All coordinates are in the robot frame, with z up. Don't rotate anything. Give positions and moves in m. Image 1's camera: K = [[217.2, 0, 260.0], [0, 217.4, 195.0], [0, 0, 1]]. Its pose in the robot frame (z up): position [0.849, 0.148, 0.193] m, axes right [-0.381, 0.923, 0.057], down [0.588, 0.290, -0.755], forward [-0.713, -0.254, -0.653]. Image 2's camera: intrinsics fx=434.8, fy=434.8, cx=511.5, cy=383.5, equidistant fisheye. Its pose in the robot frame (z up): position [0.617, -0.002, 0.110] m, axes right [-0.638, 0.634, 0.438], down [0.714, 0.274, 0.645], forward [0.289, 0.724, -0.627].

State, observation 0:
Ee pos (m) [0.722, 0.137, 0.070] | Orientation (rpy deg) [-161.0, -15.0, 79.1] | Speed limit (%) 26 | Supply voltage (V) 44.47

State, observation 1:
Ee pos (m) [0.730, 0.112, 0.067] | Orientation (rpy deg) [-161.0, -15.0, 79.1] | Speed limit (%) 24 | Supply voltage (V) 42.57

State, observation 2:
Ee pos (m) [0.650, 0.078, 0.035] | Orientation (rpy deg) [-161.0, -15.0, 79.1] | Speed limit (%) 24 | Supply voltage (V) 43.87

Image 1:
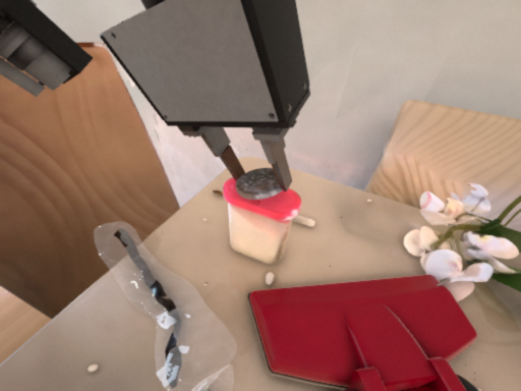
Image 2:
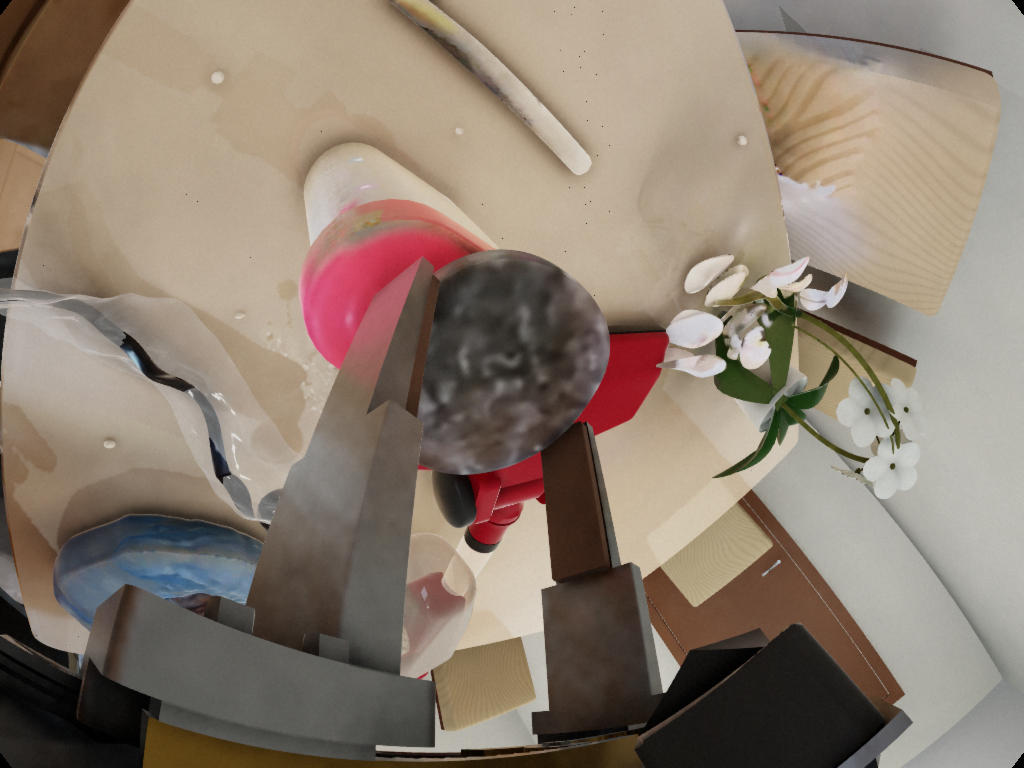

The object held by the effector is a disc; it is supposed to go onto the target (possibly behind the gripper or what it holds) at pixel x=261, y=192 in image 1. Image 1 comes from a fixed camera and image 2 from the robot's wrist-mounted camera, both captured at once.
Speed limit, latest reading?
24%

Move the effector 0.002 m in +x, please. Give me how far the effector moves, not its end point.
[0.002, 0.000, 0.000]
